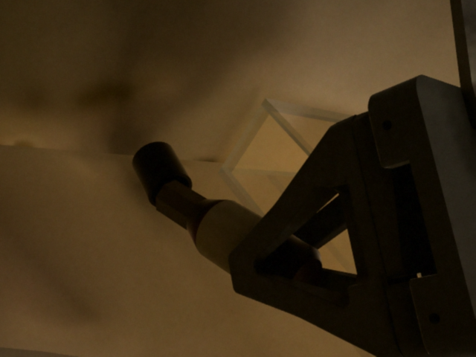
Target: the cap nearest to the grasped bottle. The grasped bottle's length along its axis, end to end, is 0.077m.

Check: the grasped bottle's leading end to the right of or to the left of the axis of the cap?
left
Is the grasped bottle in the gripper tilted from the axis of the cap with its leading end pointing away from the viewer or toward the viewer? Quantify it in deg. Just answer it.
away, 4°
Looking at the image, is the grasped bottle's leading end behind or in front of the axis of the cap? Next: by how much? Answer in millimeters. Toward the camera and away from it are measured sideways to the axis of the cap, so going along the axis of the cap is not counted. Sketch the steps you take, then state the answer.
Leading end at (170, 197), cap at (170, 190)
Gap along the axis ≈ 7.5 mm
Pushed straight in, it lands at (164, 186)
Its miss has a component of 7.0 px toward the viewer
Scale that way ≈ 1.52 px/mm
Offset = 7.0 / 1.52 = 4.6 mm
So: in front, 4.6 mm
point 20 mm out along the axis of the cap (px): (186, 221)
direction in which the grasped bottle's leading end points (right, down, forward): [-0.70, -0.38, 0.61]
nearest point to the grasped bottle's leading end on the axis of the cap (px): (176, 202)
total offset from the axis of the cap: 4.9 mm
